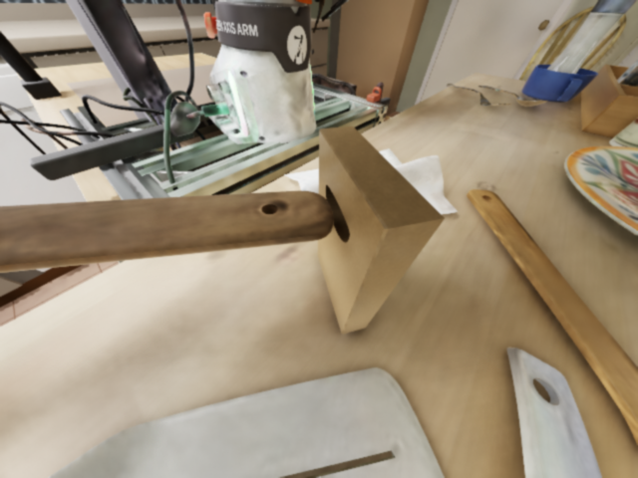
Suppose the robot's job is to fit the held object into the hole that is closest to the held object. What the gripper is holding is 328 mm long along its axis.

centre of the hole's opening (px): [335, 214]
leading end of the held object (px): [328, 214]
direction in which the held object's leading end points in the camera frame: [0.96, -0.11, 0.27]
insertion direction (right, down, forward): [0.97, -0.18, 0.17]
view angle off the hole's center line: 74°
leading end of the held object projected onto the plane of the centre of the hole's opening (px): [335, 213]
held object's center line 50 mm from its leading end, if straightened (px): [203, 235]

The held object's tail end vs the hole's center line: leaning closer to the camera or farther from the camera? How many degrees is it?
closer, 5°

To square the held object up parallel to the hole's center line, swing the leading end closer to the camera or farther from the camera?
closer

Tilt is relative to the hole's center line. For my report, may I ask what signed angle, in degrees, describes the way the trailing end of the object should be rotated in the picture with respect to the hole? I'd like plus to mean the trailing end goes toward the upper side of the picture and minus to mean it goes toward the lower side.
-4°
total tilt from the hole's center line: 7°
